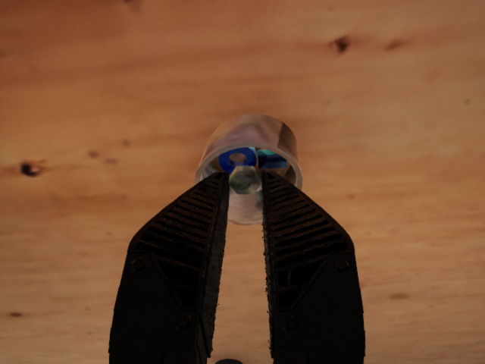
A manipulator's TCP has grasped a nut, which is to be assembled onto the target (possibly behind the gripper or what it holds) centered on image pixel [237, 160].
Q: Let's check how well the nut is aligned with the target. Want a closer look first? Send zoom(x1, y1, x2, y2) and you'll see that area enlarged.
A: zoom(180, 110, 290, 220)
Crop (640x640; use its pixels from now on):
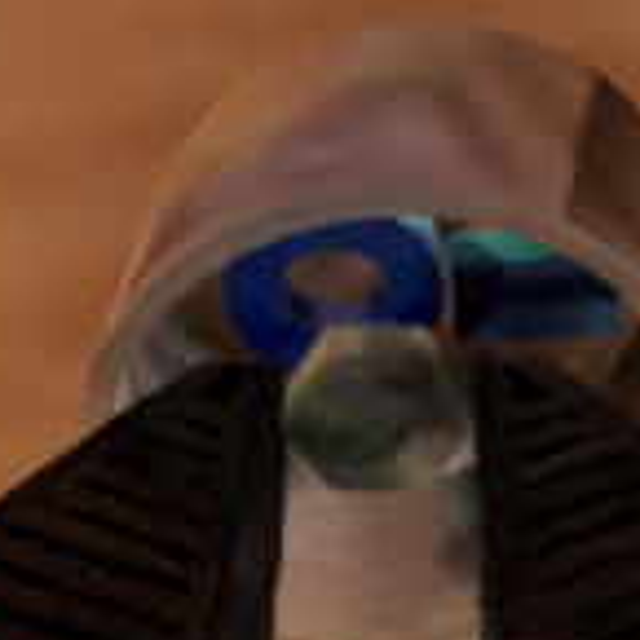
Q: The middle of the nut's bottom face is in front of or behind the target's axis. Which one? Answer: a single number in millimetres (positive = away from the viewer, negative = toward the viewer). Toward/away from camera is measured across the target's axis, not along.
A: 2
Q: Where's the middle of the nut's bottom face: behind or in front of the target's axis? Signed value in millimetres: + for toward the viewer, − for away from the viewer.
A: -2
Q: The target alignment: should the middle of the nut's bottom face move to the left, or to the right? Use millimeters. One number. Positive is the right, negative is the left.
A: -3
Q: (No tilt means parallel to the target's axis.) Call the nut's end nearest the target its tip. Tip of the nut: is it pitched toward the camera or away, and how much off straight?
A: Toward, 5°
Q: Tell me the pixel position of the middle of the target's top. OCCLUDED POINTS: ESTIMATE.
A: [334, 294]
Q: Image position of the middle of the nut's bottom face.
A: [378, 384]
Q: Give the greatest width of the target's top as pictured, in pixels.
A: 223 px
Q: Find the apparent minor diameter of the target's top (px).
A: 175 px
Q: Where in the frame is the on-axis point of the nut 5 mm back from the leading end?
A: [376, 435]
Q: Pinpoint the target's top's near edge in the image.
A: [336, 203]
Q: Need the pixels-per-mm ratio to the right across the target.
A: 14.0
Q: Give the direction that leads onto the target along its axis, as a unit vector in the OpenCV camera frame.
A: [0.01, -0.65, 0.76]
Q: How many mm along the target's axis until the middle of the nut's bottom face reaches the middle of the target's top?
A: 7 mm
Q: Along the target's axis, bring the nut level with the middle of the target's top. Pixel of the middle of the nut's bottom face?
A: [379, 322]
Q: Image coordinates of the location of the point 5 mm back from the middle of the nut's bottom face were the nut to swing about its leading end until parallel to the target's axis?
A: [377, 431]
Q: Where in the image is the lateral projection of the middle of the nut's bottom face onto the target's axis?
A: [332, 356]
